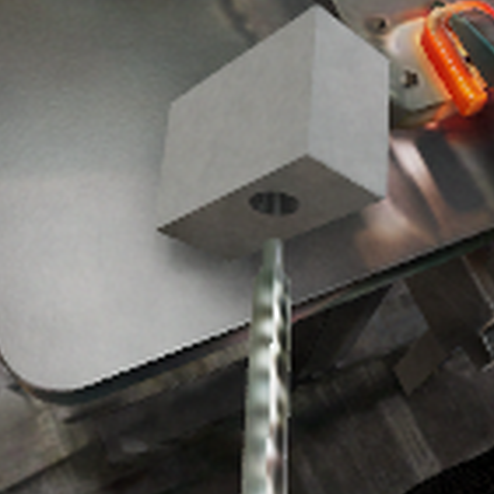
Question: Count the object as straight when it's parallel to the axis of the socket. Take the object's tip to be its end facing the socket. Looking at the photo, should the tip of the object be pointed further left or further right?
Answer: It should be pointed further right.
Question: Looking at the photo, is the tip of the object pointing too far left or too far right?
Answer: It's pointing too far left.
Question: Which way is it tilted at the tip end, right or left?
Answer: left
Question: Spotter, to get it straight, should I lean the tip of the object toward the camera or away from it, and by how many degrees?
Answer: Toward the camera, 15°
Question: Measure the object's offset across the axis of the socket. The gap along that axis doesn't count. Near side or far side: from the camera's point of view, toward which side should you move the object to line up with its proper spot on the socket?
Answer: Near side
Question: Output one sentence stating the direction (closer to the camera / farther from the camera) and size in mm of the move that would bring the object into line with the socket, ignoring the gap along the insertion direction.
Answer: Move it 3.6 mm closer to the camera.
